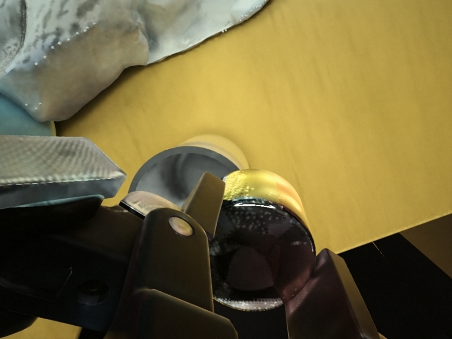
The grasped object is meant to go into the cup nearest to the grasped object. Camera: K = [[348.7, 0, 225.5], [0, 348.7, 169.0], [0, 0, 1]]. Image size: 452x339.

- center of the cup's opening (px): (190,210)
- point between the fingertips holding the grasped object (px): (256,239)
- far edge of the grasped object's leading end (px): (239,259)
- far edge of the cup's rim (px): (178,262)
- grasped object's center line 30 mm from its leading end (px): (252,257)
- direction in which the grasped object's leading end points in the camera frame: [0.07, -0.27, 0.96]
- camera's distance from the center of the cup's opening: 15.7 cm
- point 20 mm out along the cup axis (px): (182,226)
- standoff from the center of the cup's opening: 23.4 mm
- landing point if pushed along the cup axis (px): (251,198)
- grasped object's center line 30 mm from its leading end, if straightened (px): (253,249)
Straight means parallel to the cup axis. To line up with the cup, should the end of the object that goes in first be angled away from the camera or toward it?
away
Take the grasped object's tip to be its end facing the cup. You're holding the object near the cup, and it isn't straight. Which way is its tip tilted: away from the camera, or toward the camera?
toward
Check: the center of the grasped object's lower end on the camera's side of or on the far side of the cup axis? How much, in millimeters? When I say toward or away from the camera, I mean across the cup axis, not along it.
camera's side, 12.1 mm
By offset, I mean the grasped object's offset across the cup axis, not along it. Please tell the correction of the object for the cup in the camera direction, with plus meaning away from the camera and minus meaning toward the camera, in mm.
+12.1 mm
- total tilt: 4.8°
